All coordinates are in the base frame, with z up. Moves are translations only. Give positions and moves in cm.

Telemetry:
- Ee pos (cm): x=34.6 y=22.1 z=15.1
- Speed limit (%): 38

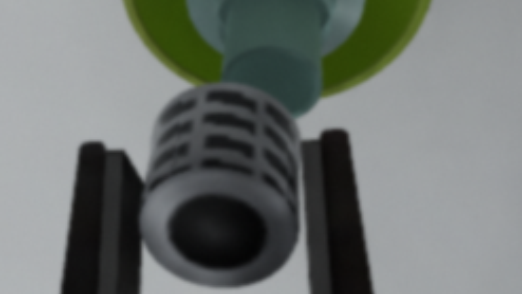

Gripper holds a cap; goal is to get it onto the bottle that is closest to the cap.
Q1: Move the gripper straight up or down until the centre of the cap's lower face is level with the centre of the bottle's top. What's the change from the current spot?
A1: x=0.0 y=0.0 z=-1.7

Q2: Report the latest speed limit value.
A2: 38%
